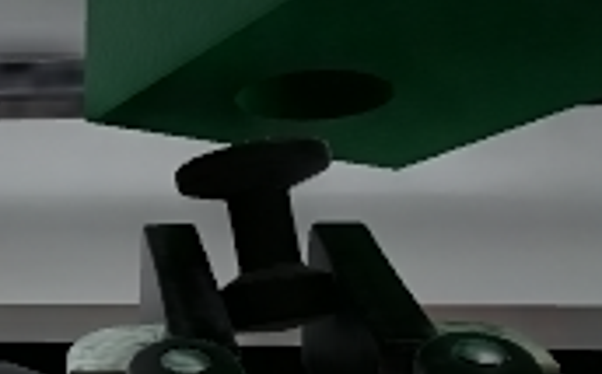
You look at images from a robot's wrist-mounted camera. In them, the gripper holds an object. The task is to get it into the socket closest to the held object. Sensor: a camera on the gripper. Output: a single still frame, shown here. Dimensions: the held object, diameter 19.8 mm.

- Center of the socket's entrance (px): (314, 96)
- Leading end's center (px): (250, 156)
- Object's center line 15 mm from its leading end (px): (271, 269)
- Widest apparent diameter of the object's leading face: 157 px
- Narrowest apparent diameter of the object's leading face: 30 px
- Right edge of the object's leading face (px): (328, 141)
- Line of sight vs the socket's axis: 71°
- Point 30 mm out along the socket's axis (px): (320, 319)
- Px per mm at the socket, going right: 7.8
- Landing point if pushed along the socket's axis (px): (248, 88)
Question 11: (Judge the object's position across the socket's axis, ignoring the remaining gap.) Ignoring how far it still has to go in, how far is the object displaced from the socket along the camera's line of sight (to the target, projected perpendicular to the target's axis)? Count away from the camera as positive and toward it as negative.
-4.8 mm
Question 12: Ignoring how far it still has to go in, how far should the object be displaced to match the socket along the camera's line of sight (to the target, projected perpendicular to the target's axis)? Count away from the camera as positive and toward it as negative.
+4.8 mm
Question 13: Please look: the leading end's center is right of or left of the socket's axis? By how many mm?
8.4 mm left
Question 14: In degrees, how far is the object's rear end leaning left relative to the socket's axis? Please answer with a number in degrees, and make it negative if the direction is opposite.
-9
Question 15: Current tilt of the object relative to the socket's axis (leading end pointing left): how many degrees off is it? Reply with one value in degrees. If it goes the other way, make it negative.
+9
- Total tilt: 10°
